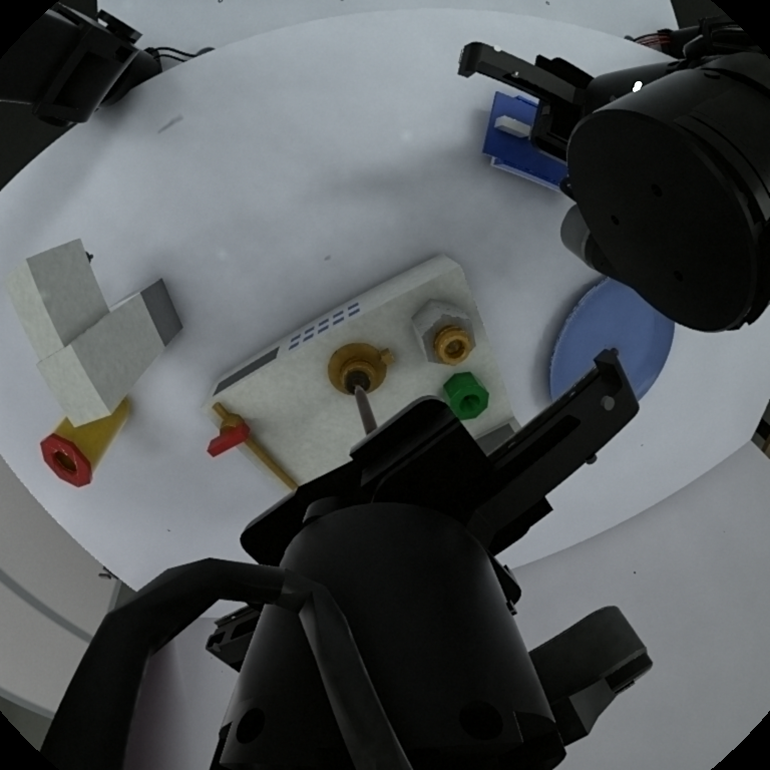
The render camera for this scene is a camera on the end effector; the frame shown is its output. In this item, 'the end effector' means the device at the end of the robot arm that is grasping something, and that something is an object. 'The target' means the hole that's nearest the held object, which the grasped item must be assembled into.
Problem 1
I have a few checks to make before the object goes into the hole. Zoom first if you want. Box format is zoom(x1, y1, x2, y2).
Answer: zoom(290, 330, 400, 440)
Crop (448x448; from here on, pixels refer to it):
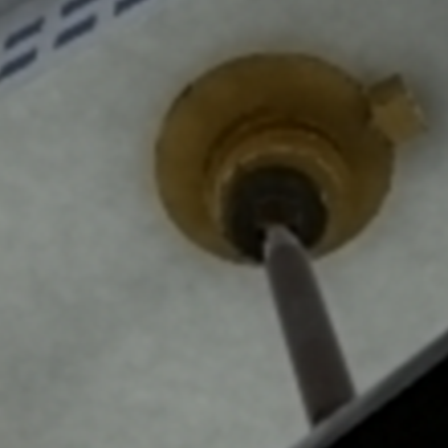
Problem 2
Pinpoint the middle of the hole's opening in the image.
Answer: [276, 224]
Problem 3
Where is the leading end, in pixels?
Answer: [277, 234]
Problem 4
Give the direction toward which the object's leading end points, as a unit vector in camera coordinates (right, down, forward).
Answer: [-0.21, -0.44, 0.88]
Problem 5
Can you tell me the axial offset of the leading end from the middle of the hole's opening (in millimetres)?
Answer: 2 mm
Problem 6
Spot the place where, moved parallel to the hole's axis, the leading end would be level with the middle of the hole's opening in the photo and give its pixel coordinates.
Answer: [276, 227]
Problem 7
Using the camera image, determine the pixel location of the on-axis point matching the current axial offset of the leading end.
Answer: [277, 232]
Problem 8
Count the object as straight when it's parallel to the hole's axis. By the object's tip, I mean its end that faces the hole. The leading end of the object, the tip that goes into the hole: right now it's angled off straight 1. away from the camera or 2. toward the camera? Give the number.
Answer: 1
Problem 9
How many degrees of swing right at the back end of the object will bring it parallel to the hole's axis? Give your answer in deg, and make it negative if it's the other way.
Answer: -5
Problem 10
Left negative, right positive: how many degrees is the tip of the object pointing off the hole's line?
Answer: -5°
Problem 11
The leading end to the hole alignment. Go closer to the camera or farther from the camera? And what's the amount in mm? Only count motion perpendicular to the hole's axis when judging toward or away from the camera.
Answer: Closer, 1 mm
